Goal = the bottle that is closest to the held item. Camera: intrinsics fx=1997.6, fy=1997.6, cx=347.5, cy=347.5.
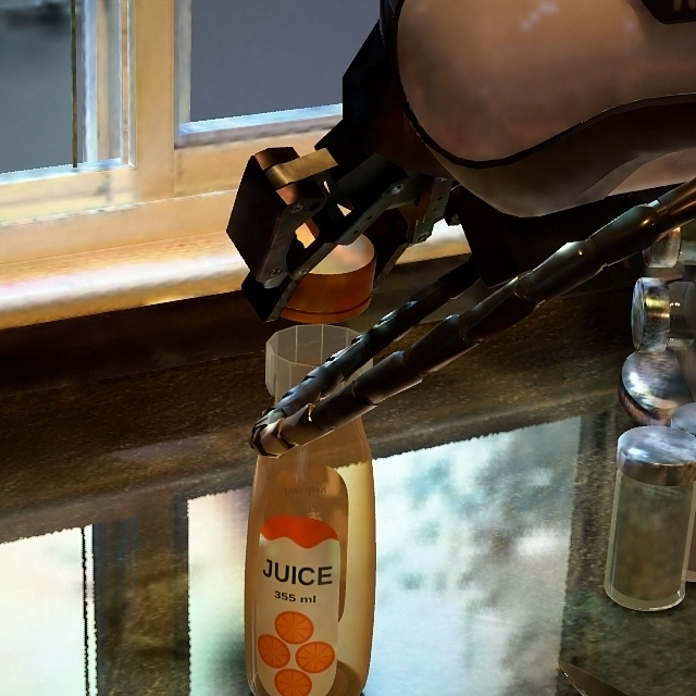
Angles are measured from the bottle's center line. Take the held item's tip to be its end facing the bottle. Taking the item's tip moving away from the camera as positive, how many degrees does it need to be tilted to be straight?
-7°
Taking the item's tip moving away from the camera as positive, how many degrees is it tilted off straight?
7°
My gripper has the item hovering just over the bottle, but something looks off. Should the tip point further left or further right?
Further right.
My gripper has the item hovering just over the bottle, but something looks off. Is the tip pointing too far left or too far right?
Too far left.
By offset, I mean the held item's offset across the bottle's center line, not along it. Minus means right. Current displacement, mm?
4.7 mm
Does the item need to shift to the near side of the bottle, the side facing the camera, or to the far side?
far
